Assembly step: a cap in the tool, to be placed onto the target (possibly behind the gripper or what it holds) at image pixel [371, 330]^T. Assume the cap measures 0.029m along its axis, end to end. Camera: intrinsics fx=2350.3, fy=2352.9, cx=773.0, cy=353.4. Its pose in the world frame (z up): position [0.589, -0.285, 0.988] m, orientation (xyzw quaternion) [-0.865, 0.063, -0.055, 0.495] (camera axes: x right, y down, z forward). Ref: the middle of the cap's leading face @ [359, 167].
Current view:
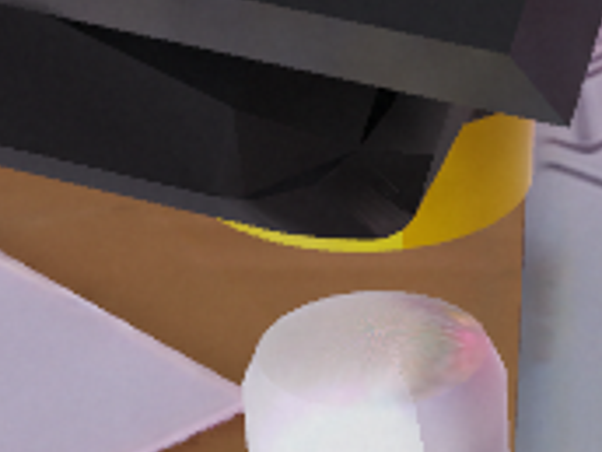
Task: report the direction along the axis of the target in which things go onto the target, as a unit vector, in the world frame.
[0.00, 0.00, -1.00]
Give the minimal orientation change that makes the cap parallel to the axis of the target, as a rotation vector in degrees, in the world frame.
[-2, -3, 0]
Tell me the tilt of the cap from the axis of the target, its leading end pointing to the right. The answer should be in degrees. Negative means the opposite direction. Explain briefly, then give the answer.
Leading end at [359, 167]
10 mm back along its center line: [358, 44]
If it were straight, that would be at [351, 42]
The difference has a component of 6.7 px to the right
At about 13.97 px/mm, that's 6.7 / 13.97 = 0.5 mm
Its top leans asin(0.5 / 10) = 3° that way, so its leading end points to the left
=> -3
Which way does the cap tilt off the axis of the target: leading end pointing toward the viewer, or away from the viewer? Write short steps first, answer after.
If it were straight, the cap would be seen about 64° from end-on
It's seen about 63° from end-on
Its top leans 64 - 63 = 1° toward the viewer, so its leading end points away from the viewer
=> Away
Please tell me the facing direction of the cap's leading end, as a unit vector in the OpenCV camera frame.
[-0.08, 0.85, 0.52]
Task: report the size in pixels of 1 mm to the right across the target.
13.0
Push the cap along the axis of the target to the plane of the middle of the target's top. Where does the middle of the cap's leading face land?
[369, 330]
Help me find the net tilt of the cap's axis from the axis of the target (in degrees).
3
